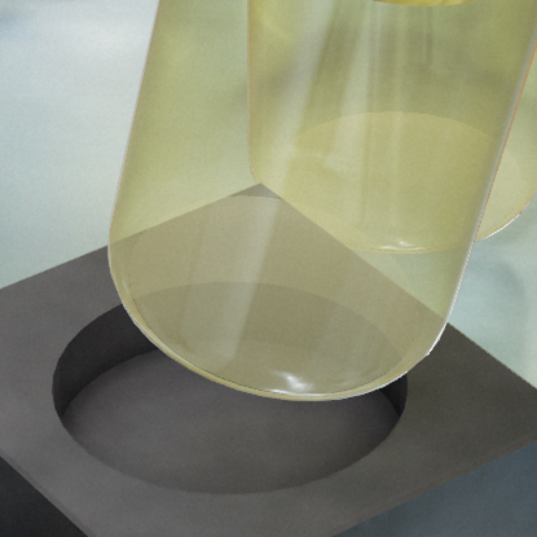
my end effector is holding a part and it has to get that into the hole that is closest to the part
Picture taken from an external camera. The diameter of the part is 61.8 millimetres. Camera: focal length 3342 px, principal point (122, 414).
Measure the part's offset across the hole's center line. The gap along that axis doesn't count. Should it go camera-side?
Yes.

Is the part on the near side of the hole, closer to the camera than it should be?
No

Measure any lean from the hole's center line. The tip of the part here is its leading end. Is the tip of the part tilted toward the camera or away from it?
away

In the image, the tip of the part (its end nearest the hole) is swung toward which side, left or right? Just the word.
left

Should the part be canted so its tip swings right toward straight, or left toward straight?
Right

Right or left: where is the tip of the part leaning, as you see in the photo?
left

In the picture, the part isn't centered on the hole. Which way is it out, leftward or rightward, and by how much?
Rightward, 7.8 mm

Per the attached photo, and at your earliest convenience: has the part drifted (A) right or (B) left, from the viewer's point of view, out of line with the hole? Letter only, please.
A

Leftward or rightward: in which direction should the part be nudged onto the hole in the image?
Leftward
